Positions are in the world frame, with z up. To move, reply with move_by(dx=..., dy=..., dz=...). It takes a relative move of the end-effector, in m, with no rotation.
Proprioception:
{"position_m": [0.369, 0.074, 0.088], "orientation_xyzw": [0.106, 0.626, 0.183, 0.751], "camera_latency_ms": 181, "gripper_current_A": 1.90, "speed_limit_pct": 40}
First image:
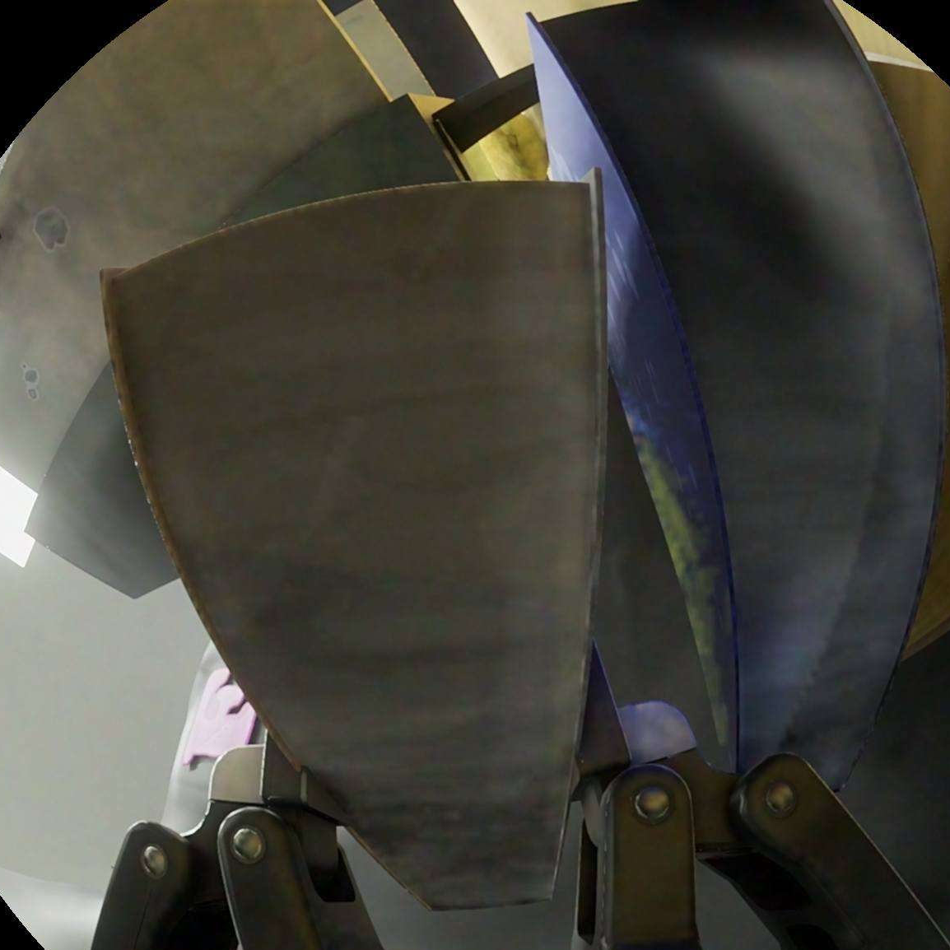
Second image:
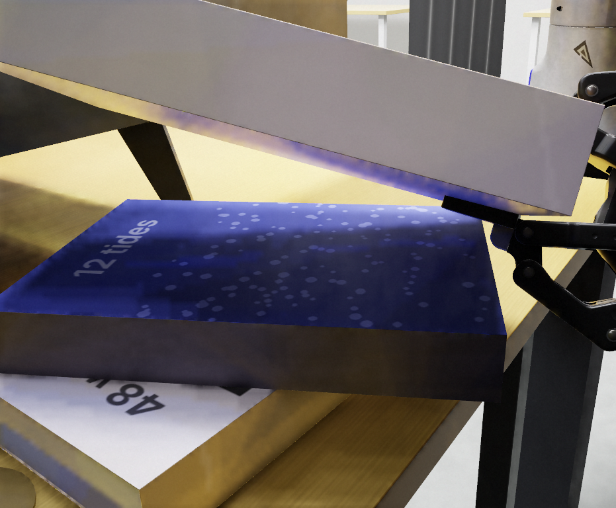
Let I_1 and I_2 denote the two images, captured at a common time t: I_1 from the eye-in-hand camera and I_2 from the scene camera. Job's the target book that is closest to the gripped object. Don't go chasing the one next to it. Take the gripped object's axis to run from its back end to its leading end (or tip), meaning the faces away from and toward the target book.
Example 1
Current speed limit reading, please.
40%
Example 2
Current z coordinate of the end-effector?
0.088
